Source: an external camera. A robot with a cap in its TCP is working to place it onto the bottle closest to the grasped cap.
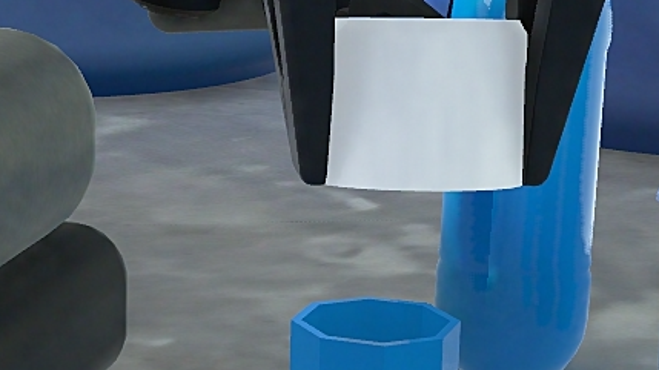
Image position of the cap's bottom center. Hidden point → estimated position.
x=419, y=182

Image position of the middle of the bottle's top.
x=375, y=320

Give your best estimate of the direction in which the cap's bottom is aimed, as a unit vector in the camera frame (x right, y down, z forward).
[-0.01, 0.99, 0.11]

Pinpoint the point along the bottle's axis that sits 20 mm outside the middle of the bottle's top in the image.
x=380, y=191

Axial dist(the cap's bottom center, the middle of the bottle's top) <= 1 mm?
no

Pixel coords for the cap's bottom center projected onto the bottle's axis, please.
x=381, y=181

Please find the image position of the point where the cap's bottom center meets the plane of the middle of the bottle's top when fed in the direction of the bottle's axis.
x=413, y=321

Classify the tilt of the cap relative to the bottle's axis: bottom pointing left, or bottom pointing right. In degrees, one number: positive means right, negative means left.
1

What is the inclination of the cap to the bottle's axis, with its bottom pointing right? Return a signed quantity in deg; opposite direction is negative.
1

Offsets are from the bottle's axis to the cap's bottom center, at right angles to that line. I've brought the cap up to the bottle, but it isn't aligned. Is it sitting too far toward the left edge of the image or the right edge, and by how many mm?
The right edge, 5.7 mm

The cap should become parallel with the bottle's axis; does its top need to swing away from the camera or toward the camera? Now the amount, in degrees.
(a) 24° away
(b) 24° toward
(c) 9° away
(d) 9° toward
d
